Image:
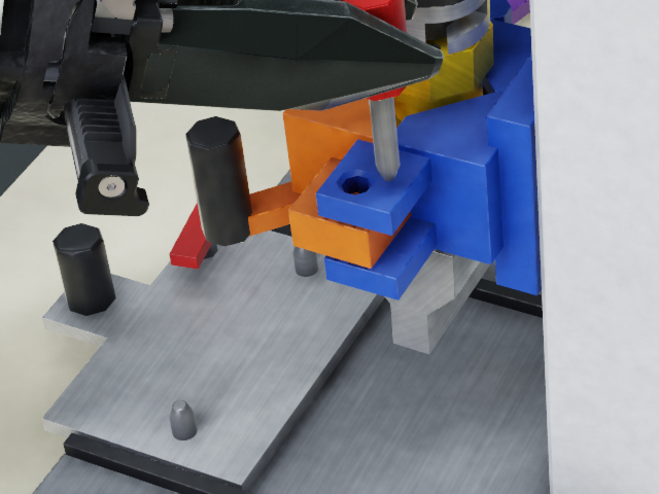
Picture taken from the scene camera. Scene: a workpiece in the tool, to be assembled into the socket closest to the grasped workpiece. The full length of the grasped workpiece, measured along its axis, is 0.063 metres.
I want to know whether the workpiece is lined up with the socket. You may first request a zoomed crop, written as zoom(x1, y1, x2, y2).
zoom(280, 60, 460, 240)
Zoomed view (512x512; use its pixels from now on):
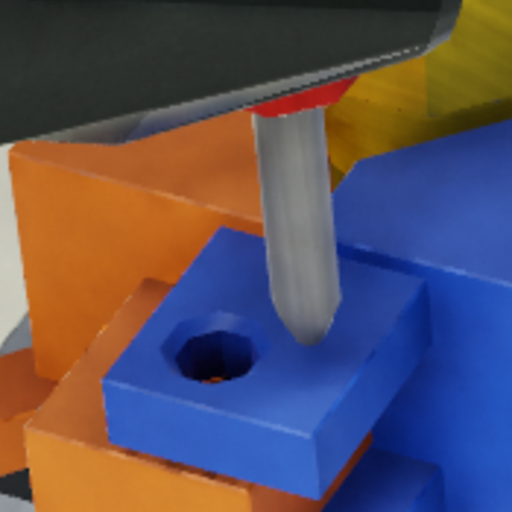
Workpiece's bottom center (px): [310, 338]
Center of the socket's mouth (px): [215, 347]
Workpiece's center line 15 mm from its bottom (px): [297, 217]
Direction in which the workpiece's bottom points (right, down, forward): [0.09, 0.71, 0.70]
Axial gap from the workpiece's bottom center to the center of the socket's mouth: 1 mm
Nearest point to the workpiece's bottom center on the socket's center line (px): [214, 338]
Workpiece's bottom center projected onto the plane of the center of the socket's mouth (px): [311, 347]
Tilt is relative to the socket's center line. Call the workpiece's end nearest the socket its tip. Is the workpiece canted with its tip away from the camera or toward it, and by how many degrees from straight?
Tip away from the camera, 3°
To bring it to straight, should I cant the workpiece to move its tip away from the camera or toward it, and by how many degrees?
Tip toward the camera, 3°
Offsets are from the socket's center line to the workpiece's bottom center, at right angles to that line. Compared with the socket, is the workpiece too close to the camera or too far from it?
Too close
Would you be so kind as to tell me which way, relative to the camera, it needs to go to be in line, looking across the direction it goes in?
Away from the camera
